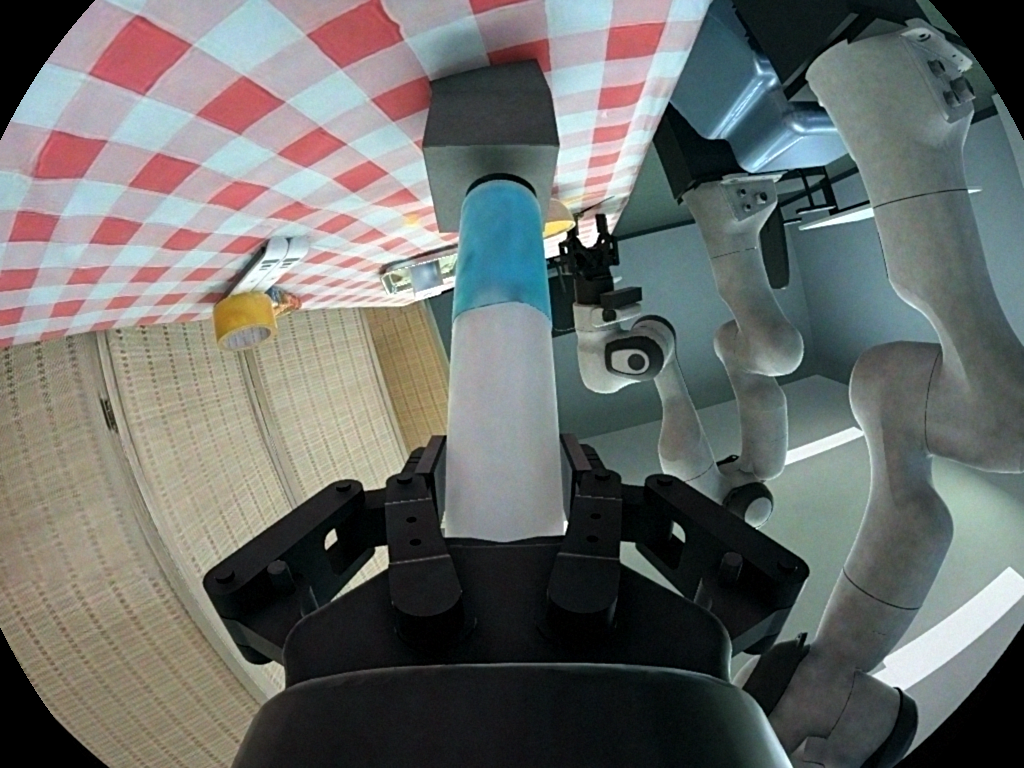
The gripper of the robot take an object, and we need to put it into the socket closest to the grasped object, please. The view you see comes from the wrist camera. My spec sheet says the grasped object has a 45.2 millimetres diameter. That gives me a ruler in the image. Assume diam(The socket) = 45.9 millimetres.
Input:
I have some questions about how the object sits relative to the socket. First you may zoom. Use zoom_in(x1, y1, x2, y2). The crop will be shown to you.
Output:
zoom_in(300, 20, 770, 490)
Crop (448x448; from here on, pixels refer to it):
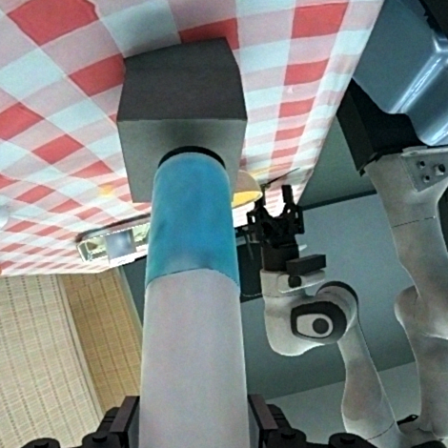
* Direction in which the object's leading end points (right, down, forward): [-0.02, -0.91, 0.42]
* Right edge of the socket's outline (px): (226, 169)
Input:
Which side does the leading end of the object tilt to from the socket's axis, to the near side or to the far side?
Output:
Far side
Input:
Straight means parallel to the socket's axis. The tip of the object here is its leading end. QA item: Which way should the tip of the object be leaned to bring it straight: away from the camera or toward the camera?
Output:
The tip should be leaned 10° toward the camera.
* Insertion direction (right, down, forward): [-0.02, -0.97, 0.26]
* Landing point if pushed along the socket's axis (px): (191, 153)
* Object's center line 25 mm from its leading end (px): (191, 206)
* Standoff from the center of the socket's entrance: 22.3 mm
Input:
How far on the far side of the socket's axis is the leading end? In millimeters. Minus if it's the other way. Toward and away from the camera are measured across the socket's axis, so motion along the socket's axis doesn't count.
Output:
-15.6
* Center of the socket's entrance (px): (191, 169)
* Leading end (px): (191, 179)
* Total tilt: 10°
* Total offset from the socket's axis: 15.6 mm
